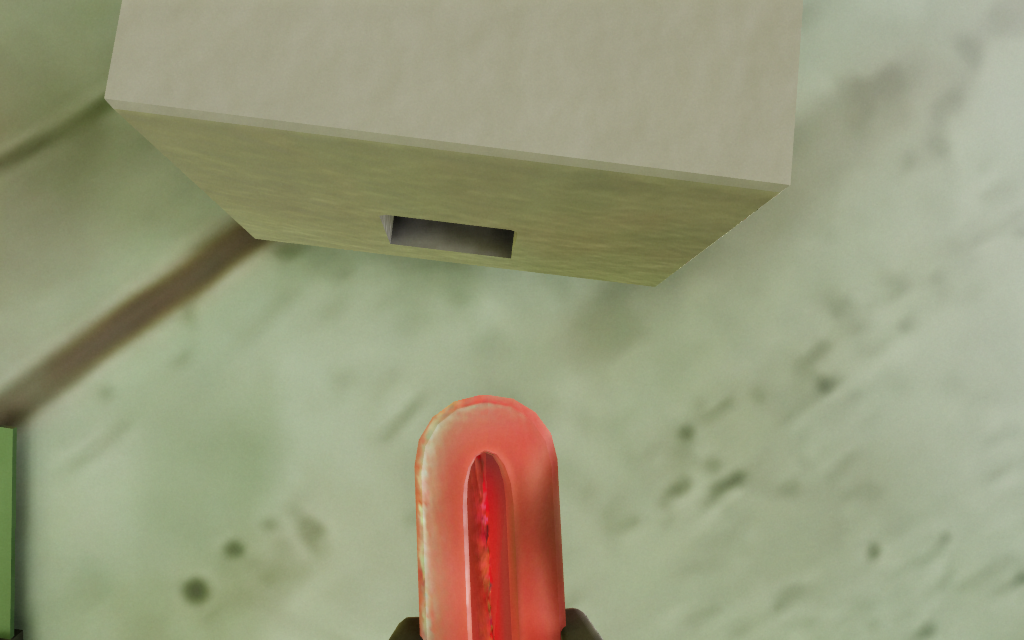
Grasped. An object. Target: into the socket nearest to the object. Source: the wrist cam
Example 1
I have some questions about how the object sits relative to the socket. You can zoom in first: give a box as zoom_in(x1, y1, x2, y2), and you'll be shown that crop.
zoom_in(310, 10, 940, 640)
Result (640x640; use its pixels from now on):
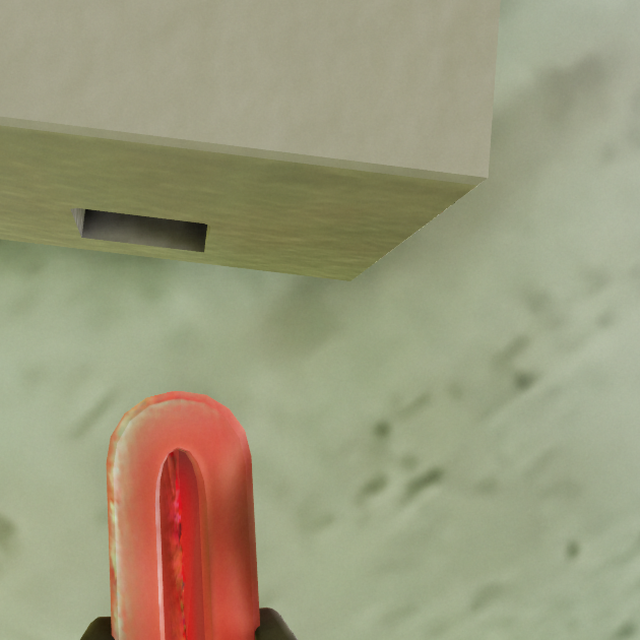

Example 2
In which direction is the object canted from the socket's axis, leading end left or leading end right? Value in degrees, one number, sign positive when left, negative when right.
+9

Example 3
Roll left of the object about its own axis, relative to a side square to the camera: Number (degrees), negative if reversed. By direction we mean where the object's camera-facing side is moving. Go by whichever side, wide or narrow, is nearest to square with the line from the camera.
-1

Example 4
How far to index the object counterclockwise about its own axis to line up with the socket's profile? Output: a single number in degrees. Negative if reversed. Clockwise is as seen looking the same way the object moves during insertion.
0

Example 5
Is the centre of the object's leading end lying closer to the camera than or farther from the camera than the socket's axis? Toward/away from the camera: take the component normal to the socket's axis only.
Closer

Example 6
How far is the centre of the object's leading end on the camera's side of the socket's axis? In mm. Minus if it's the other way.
+6

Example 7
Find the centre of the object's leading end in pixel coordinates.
(175, 393)

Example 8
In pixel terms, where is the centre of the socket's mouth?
(142, 231)

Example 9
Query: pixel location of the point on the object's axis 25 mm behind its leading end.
(183, 597)

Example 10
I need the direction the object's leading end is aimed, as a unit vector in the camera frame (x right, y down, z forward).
[-0.05, -0.99, 0.12]

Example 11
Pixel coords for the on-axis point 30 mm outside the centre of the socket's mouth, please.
(114, 453)

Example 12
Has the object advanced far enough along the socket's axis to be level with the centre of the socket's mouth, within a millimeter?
No

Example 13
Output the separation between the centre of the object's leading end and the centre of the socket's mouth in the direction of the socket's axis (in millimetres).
22 mm

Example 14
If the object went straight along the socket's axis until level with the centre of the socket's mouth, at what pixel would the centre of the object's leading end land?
(194, 227)

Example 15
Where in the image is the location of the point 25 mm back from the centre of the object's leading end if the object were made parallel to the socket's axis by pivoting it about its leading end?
(151, 596)
